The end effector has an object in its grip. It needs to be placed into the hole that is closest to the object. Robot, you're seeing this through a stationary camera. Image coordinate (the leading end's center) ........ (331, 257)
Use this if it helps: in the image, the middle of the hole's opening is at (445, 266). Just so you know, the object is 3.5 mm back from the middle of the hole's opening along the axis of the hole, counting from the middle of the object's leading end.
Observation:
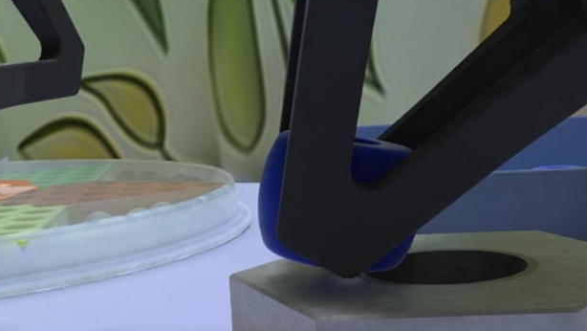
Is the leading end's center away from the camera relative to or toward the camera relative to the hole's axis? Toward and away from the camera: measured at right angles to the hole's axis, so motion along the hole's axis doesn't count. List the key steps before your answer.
Leading end at (331, 257), hole at (445, 266)
Gap along the axis ≈ 3.5 mm
Pushed straight in, it lands at (332, 277)
Its miss has a component of 6.0 px toward the camera
Scale that way ≈ 1.17 px/mm
Offset = 6.0 / 1.17 = 5.1 mm
Final answer: Toward

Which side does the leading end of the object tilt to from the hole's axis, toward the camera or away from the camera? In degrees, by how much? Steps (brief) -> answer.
If it were straight, the object would be seen about 79° from end-on
It's seen about 79° from end-on
Its top leans 79 - 79 = 0°
Final answer: 0°

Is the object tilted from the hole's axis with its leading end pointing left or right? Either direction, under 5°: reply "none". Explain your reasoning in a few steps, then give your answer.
Leading end at (331, 257)
10 mm back along its center line: (340, 202)
If it were straight, that would be at (328, 201)
The difference has a component of 11.3 px right
At about 5.73 px/mm, that's 11.3 / 5.73 = 2.0 mm
Its top leans asin(2.0 / 10) = 12° that way, so its leading end points left
Final answer: Left

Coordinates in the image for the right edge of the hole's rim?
(527, 262)

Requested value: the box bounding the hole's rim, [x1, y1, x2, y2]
[363, 250, 528, 284]

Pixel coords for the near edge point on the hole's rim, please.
(450, 284)

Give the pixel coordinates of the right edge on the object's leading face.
(401, 268)

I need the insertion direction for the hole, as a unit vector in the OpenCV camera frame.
[0.04, 0.99, 0.14]

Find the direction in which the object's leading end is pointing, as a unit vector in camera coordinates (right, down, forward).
[-0.16, 0.98, 0.12]
